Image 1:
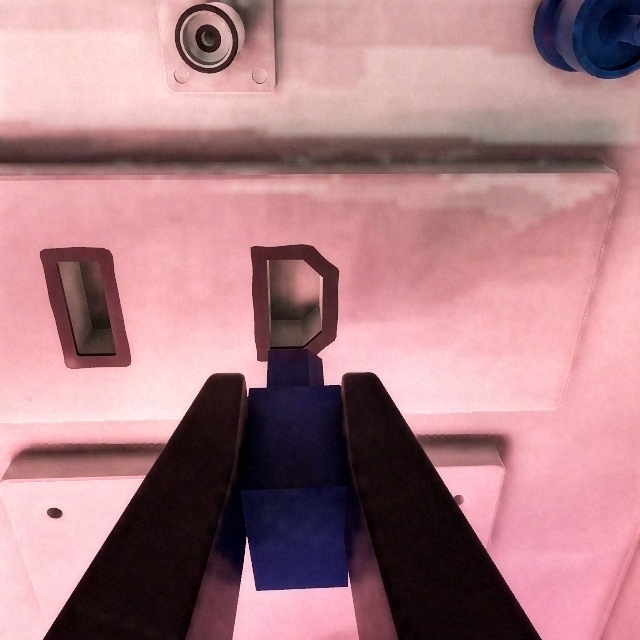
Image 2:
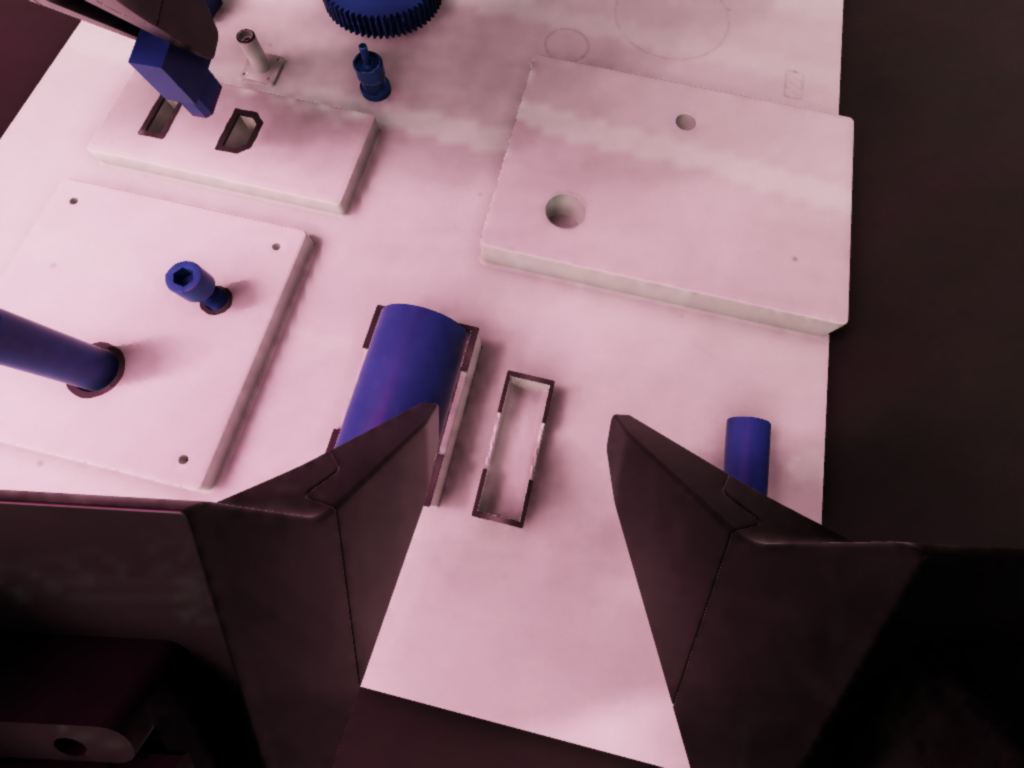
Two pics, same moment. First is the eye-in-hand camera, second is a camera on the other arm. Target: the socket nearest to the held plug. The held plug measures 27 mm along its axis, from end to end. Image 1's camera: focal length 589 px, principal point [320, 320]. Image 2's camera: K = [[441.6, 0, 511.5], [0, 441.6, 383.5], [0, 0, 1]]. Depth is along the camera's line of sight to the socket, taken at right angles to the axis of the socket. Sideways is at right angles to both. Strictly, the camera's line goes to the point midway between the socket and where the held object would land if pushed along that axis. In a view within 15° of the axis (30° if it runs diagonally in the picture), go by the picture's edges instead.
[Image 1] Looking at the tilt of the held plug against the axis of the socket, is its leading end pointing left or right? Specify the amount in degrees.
right, 0.9°
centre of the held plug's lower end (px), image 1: [297, 390]
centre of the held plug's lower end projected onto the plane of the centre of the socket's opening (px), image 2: [237, 139]
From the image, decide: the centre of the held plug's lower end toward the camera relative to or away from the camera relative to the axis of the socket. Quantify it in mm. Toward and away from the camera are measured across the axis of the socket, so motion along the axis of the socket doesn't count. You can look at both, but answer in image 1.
away, 4 mm
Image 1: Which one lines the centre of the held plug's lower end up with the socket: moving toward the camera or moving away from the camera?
toward
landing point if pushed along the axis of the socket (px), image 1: [295, 326]
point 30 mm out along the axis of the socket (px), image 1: [298, 407]
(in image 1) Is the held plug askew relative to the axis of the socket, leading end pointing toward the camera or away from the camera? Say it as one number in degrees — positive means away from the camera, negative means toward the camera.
-7.5
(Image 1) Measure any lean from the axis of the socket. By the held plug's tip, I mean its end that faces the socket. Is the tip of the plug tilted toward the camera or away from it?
toward
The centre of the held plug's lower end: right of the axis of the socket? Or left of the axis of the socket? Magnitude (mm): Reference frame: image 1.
0 mm
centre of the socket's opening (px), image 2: [241, 131]
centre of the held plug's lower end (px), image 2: [208, 99]
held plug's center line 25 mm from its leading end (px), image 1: [298, 532]
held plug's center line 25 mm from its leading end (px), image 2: [157, 42]
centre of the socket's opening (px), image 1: [295, 306]
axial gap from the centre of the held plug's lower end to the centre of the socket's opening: 20 mm
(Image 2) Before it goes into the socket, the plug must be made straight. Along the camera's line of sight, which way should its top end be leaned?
Away from the camera
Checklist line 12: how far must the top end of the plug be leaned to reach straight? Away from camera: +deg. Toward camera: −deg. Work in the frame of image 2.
4.3°
